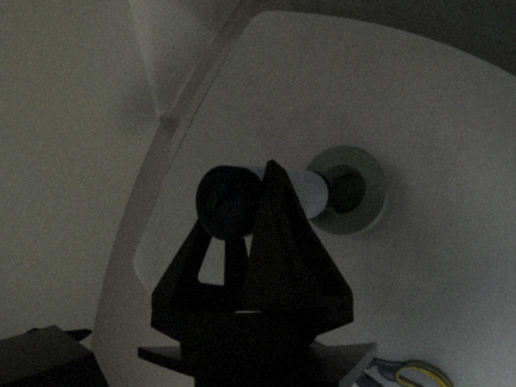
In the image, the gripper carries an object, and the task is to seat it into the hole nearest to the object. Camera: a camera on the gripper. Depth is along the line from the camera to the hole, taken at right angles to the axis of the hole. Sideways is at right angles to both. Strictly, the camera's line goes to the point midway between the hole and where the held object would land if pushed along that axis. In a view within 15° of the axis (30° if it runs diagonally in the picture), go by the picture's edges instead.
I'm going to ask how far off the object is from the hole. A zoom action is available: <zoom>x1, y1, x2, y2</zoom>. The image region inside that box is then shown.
<zoom>190, 30, 430, 270</zoom>
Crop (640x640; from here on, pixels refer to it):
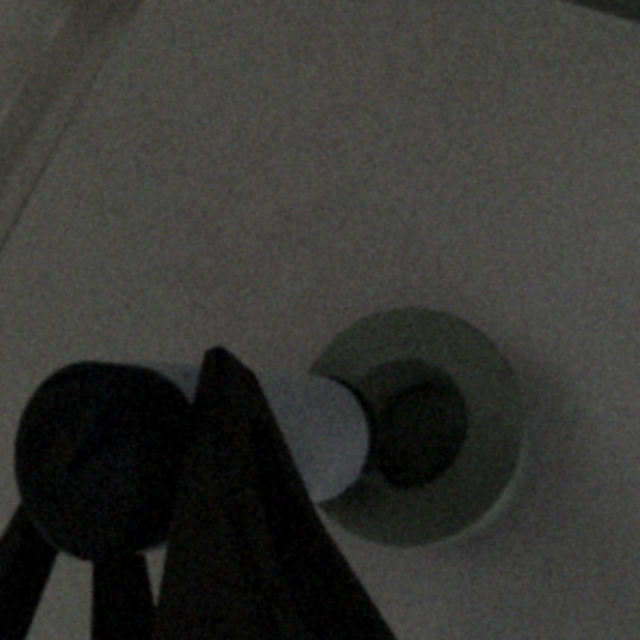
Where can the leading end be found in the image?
[319, 437]
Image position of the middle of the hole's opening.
[402, 424]
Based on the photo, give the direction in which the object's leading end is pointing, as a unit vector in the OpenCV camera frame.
[0.53, -0.04, 0.85]
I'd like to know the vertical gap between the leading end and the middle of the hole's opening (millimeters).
4.5
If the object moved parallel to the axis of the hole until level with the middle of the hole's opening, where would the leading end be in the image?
[323, 439]
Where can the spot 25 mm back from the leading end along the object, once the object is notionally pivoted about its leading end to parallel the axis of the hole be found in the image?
[289, 427]
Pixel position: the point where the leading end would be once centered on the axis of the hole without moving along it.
[399, 421]
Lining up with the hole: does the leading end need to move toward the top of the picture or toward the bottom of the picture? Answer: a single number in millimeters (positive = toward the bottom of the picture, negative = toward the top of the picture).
-16.6
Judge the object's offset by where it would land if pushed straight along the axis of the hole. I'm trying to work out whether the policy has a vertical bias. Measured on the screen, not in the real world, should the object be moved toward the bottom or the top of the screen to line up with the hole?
Top
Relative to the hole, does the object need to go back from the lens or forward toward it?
Forward toward the lens, 23.9 mm.
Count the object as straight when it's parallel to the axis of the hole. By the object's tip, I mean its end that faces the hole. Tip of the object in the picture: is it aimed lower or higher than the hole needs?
higher
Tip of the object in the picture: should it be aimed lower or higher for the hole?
lower
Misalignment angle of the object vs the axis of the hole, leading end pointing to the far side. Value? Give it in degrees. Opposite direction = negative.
6
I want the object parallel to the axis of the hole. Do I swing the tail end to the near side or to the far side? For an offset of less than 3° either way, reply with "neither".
far side
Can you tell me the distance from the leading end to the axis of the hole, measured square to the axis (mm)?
29.1
